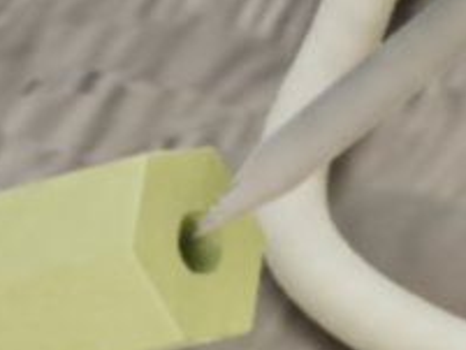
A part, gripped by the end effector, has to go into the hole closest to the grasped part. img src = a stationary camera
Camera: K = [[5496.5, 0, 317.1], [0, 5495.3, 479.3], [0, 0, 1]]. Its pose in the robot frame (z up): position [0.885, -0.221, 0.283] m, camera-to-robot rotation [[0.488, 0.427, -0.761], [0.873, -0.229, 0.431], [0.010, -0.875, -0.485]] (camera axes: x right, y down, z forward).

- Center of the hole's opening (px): (200, 242)
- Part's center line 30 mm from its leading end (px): (387, 77)
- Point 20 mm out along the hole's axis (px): (355, 203)
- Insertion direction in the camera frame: [-0.78, 0.17, 0.61]
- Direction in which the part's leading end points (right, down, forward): [-0.60, 0.44, 0.67]
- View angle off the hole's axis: 51.8°
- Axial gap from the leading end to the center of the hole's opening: 1.2 mm
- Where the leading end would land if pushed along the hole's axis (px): (195, 227)
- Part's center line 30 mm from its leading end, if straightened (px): (441, 164)
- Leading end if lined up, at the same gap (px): (209, 240)
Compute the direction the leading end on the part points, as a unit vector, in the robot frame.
[-0.61, -0.34, -0.72]
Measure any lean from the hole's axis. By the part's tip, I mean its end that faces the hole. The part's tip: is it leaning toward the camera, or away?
away
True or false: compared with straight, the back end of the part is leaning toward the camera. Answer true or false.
true
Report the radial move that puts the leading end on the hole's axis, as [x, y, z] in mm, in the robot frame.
[0.7, 0.2, -1.4]
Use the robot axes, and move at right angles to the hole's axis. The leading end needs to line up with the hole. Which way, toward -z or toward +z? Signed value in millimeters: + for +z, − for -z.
-1.4
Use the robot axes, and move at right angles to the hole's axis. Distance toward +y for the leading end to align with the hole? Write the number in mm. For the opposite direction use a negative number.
0.2
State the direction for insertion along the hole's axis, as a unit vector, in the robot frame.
[-0.77, -0.45, -0.45]
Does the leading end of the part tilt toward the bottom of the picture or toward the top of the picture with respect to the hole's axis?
Down
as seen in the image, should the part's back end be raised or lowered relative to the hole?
it should be lowered.
